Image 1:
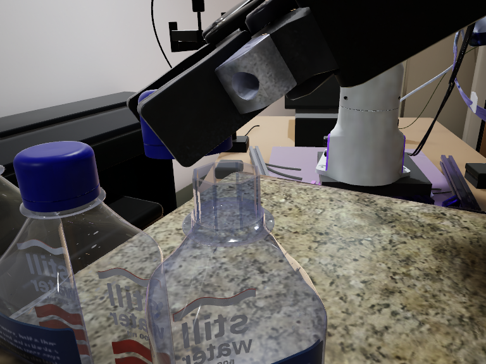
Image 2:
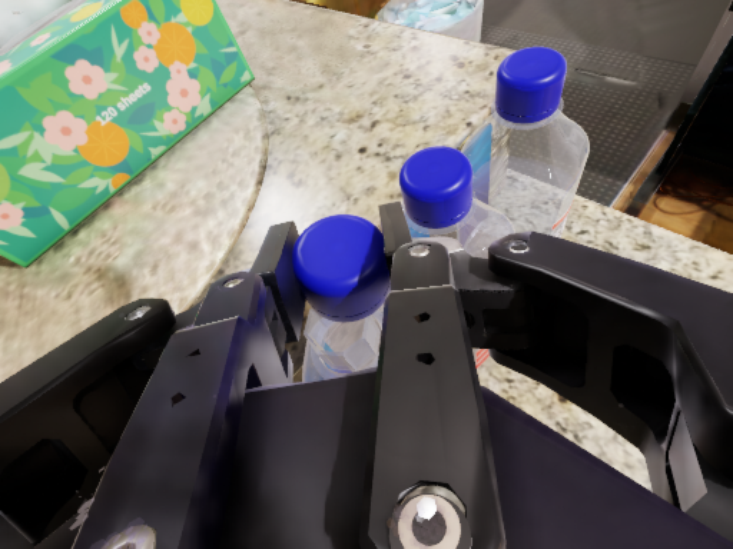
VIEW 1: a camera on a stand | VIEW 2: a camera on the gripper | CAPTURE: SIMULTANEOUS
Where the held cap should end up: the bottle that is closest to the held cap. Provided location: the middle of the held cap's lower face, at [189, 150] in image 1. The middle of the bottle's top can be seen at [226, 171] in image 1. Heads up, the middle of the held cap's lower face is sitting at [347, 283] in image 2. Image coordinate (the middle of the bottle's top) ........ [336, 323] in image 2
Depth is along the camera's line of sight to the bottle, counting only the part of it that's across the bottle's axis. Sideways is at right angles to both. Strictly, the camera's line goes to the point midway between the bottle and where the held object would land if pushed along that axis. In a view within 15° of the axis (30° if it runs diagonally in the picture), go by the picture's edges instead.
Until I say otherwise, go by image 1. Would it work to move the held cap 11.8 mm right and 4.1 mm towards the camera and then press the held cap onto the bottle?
Not yet. Swing the held cap's upper end 7 degrees towards the camera, pivoting on its lower end. Then make that move, and guide it straight on.

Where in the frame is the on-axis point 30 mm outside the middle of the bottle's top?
[221, 80]

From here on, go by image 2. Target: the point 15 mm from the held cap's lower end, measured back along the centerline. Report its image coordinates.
[340, 258]

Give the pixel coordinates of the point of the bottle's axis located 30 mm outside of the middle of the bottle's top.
[304, 280]

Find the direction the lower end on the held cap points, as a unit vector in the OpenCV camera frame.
[0.11, 0.52, 0.85]

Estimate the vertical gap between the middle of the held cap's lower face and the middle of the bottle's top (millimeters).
7.1

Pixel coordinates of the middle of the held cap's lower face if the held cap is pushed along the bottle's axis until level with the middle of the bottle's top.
[353, 292]

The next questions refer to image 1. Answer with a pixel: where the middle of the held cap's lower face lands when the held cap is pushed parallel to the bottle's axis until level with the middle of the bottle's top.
[191, 170]
